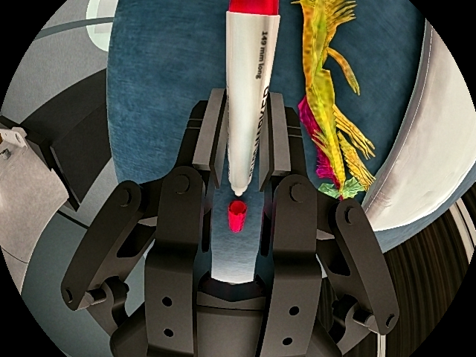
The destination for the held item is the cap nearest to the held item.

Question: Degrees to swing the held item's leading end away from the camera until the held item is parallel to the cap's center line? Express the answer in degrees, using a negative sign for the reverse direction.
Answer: -14

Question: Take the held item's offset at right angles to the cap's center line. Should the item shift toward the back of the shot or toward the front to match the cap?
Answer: Toward the front

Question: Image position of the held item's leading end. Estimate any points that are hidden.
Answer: (238, 195)

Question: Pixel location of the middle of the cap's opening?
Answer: (237, 207)

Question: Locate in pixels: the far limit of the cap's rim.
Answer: (237, 201)

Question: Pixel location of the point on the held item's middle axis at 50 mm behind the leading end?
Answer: (241, 162)

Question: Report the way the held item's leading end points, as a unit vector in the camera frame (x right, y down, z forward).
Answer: [-0.03, 0.48, 0.87]

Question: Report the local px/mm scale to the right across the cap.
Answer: 1.1

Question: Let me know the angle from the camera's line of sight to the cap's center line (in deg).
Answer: 33°

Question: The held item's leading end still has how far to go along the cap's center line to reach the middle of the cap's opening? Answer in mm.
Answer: 14 mm

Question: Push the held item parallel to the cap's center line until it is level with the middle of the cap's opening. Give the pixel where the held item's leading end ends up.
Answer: (237, 205)

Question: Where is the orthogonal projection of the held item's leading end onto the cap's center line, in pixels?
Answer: (238, 198)

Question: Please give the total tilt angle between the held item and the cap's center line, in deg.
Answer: 14°
